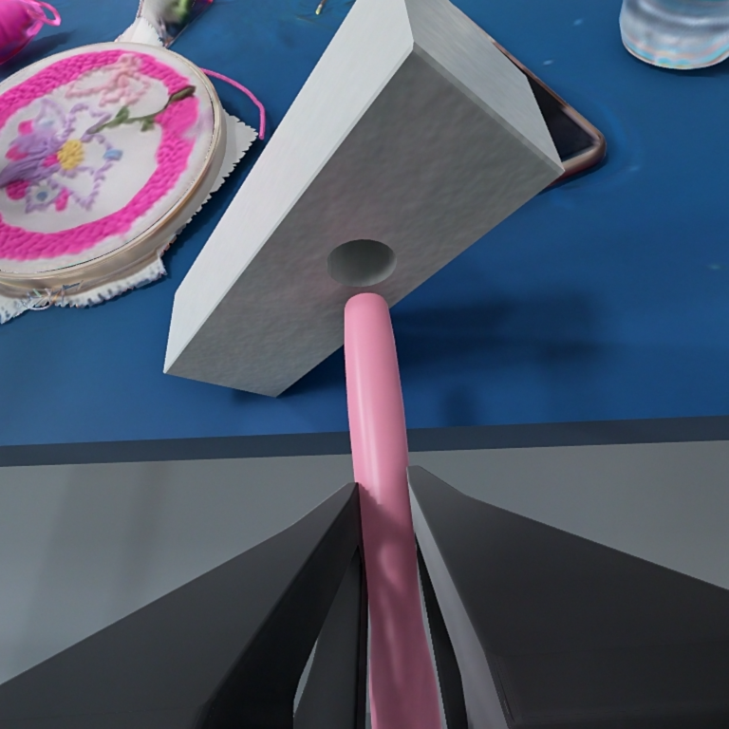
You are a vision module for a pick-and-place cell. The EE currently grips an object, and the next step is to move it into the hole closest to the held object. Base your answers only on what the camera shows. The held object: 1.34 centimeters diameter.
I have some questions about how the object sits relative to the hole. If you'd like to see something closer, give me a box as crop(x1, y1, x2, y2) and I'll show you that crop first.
crop(230, 210, 520, 500)
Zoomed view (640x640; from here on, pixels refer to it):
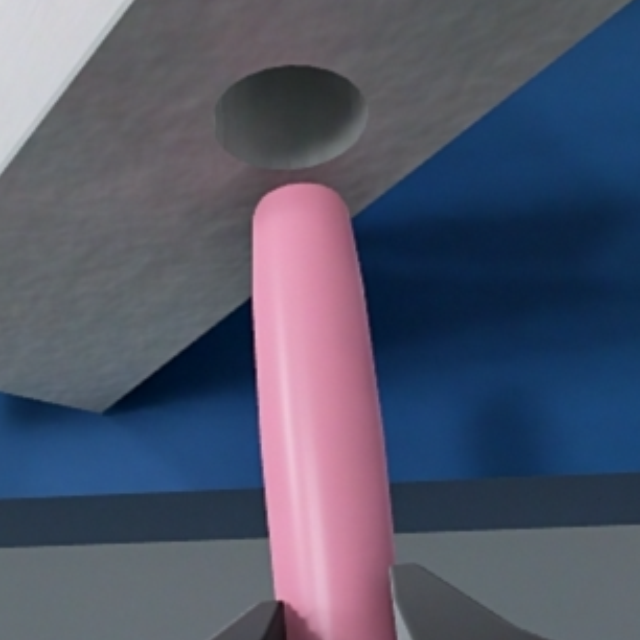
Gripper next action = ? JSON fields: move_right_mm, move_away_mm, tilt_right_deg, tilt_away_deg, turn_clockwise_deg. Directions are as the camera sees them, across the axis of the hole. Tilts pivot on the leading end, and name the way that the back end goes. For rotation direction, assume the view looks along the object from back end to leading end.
{"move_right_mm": -0.3, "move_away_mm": -11.3, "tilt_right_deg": 0, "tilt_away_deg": -4, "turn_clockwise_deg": 0}
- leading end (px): (299, 207)
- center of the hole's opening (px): (289, 120)
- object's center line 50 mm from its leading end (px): (340, 621)
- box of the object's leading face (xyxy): [252, 180, 347, 231]
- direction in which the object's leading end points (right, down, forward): [-0.08, -0.91, 0.41]
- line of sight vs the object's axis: 58.1°
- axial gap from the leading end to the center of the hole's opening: 4.1 mm
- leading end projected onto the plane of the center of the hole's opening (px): (297, 180)
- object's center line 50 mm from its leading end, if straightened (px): (337, 616)
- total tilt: 3.7°
